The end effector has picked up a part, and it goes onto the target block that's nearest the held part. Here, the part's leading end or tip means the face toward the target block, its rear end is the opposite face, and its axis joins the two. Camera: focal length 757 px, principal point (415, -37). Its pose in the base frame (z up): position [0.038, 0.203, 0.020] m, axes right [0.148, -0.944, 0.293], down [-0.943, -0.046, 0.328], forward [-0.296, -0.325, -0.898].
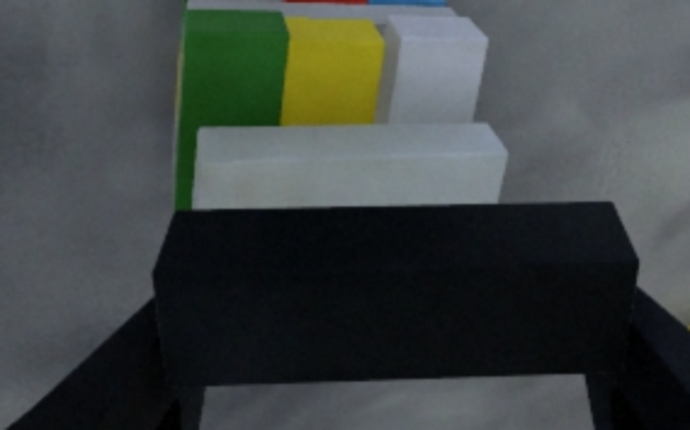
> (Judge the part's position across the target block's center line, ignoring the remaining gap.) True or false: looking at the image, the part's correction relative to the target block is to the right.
True
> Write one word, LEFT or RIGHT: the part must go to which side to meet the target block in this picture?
RIGHT
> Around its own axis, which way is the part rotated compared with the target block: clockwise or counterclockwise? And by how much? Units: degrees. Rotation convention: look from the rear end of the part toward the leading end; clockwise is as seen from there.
8 deg counterclockwise
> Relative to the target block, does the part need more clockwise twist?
Yes.
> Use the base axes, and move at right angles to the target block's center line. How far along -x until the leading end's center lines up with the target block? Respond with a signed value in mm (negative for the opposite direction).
-2.3
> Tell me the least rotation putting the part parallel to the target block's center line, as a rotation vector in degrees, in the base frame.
[14, 3, 0]
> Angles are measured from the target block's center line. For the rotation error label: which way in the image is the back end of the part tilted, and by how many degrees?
Left, 14°
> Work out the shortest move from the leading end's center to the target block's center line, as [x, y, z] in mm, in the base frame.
[2.3, -0.1, 0.0]
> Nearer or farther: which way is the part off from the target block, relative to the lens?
Farther
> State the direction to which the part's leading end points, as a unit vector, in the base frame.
[0.05, -0.24, -0.97]
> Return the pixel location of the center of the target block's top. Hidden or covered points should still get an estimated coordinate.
(333, 83)
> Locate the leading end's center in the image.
(396, 258)
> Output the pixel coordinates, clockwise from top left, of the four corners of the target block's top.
(288, 39), (388, 41), (376, 124), (278, 127)
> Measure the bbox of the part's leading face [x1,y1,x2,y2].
[173, 198, 613, 316]
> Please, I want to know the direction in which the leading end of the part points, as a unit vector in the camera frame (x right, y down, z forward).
[-0.05, -0.36, 0.93]
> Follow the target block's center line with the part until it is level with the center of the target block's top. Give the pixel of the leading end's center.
(331, 96)
